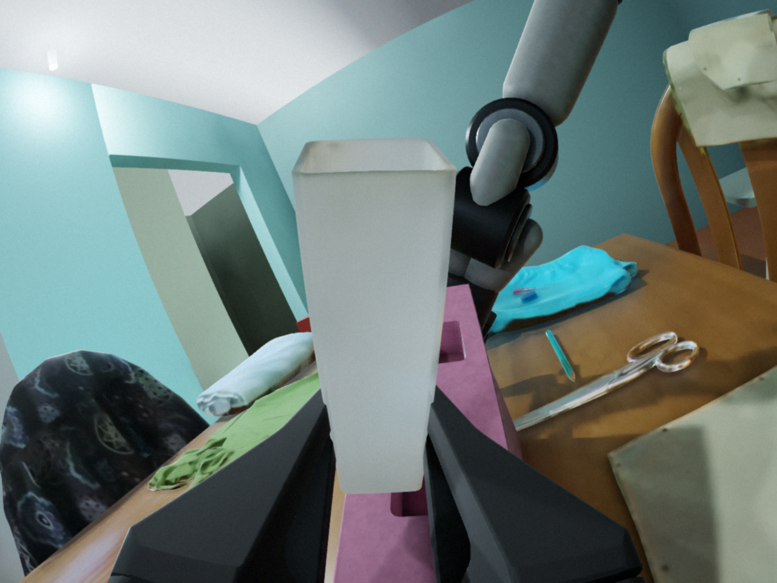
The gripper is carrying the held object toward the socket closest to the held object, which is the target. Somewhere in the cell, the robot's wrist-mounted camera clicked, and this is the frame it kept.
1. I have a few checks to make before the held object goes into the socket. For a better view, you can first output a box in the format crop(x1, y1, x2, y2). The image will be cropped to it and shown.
crop(220, 213, 590, 583)
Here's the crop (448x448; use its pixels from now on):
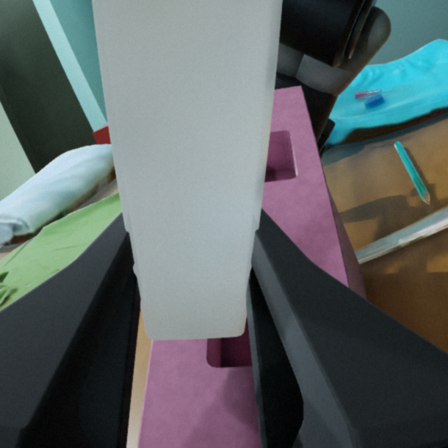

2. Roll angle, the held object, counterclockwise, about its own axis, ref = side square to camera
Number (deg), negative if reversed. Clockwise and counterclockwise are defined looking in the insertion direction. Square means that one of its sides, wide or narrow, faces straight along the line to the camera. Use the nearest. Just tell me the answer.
+2

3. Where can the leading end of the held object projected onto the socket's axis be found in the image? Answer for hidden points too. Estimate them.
(260, 300)

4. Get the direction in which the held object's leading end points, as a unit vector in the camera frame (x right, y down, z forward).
[0.00, 0.83, 0.56]

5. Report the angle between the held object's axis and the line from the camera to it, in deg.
32 deg

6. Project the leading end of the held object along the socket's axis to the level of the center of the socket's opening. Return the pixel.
(198, 314)

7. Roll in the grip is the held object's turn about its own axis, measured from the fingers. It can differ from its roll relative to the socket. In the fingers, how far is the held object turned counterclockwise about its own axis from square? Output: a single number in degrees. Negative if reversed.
+4

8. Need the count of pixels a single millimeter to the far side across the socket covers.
2.7

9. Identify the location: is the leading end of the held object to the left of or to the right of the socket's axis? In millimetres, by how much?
Left, 18.4 mm

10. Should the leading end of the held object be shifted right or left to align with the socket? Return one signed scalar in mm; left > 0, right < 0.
-18.4

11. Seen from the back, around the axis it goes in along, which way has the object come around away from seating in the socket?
Counterclockwise

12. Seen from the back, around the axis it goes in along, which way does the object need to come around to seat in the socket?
Clockwise

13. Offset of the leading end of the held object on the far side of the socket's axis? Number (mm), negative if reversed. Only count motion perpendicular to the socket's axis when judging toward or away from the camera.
+7.7

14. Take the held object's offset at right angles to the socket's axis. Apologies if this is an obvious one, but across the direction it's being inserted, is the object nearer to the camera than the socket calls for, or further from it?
further

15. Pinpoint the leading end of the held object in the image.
(192, 299)

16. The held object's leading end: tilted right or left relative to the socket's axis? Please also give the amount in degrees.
Left, 10 deg

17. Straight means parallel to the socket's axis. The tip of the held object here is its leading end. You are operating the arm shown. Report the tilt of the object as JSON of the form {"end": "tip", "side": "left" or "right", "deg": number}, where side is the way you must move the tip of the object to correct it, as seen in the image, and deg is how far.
{"end": "tip", "side": "right", "deg": 10}

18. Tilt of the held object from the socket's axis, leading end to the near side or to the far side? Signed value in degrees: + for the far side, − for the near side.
+7

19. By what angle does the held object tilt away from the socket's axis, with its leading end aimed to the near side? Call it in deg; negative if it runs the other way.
-7

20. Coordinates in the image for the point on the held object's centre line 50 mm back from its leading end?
(188, 176)

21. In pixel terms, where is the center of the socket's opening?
(263, 316)

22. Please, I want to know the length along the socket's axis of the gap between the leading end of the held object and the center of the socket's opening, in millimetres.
8.2 mm
